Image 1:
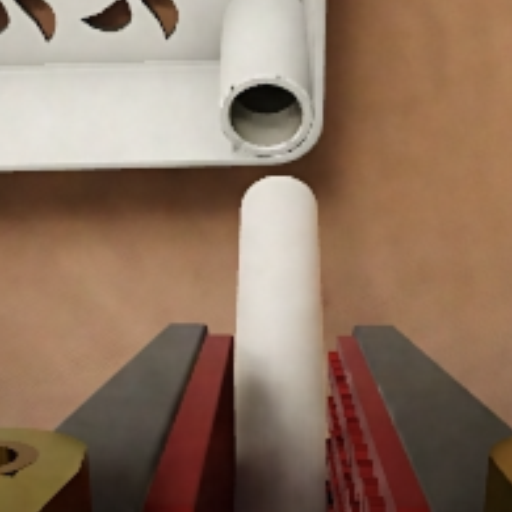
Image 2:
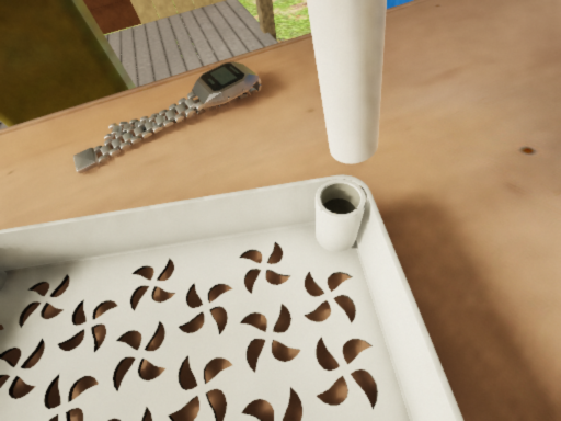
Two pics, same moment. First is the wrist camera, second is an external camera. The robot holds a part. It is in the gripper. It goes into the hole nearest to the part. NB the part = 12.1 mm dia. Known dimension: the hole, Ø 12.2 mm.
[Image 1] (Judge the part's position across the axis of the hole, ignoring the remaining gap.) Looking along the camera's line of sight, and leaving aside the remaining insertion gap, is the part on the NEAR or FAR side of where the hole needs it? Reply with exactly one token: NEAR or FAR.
FAR
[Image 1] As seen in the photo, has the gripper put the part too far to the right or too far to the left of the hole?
It has put it too far to the right.
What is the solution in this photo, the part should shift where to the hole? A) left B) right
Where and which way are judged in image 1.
A
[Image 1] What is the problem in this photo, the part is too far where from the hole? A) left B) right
B
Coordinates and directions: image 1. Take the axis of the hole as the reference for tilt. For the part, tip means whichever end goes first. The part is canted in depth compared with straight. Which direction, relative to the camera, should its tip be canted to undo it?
Toward the camera
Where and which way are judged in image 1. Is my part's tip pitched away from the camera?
Yes.
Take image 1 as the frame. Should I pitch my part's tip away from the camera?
No.
